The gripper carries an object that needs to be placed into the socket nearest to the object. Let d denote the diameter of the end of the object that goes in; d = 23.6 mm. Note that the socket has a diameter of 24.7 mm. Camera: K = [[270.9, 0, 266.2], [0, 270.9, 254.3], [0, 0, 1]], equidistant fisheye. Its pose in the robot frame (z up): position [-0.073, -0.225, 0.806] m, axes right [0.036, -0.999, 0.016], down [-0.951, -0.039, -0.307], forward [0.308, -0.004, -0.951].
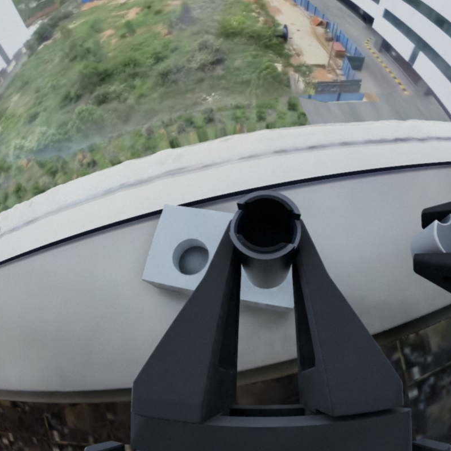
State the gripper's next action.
Tilt the object's tail end 2° up in the image, pivoting on its bottom. Shift the object 5.1 mm up in the image. Then guide it straight in.
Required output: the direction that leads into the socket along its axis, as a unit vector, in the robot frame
[0.00, 0.00, -1.00]
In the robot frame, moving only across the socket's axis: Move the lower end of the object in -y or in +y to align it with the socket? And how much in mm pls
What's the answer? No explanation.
+y, 0.4 mm
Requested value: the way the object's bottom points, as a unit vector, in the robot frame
[0.04, -0.02, -1.00]
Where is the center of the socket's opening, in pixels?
(265, 269)
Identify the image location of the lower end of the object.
(266, 266)
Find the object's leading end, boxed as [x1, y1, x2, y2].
[244, 245, 289, 288]
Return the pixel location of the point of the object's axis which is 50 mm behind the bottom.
(265, 234)
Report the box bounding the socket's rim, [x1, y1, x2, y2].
[246, 250, 285, 289]
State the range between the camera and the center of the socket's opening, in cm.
16.8 cm
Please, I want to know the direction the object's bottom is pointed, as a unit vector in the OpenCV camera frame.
[0.01, 0.27, 0.96]
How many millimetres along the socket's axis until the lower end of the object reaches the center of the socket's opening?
Unclear from nearly end-on: roughly 14 to 32 mm. A side view would settle it.
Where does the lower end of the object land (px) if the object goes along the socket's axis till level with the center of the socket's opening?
(266, 277)
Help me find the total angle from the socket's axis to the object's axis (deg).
3°
